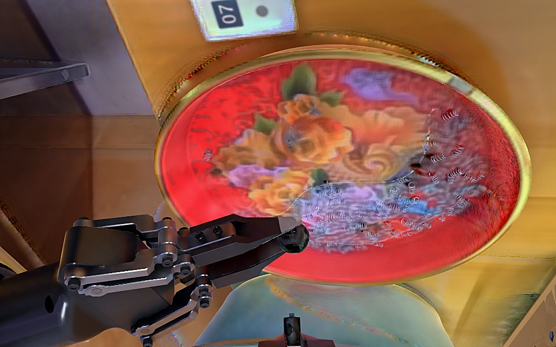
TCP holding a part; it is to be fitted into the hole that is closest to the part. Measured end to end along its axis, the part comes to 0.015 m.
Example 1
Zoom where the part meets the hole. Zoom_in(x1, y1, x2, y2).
zoom_in(230, 207, 370, 347)
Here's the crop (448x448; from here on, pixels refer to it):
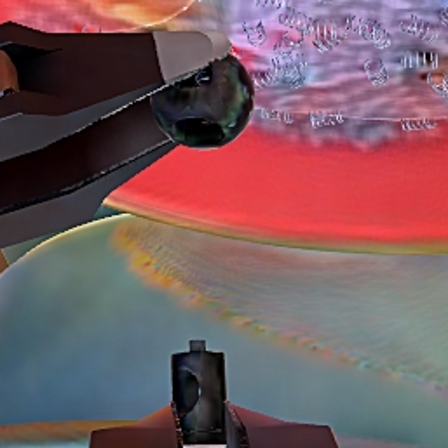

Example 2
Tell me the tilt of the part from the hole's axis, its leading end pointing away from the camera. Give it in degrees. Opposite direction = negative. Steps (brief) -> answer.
If it were straight, the part would be seen about 68° from end-on
It's seen about 82° from end-on
Its back end leans 82 - 68 = 14° away from the camera, so its leading end points toward the camera
Final answer: -14

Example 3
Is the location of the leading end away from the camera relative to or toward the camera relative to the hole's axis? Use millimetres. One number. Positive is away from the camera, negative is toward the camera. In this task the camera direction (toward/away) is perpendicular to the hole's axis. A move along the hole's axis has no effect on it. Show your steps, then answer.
Leading end at [197, 340], hole at [198, 131]
Gap along the axis ≈ 37.9 mm
Pushed straight in, it lands at [220, 127]
Its miss has a component of 7.3 px toward the camera
Scale that way ≈ 2.99 px/mm
Offset = 7.3 / 2.99 = 2.4 mm
Final answer: -2.4

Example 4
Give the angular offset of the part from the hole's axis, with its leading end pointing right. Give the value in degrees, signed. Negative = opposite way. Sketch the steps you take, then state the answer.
Leading end at [197, 340]
10 mm back along its center line: [199, 409]
If it were straight, that would be at [189, 405]
The difference has a component of 10.3 px right
At about 6.71 px/mm, that's 10.3 / 6.71 = 1.5 mm
Its back end leans asin(1.5 / 10) = 9° that way, so its leading end points left
Final answer: -9

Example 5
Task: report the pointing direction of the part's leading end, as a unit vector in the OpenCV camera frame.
[-0.03, -0.90, 0.43]
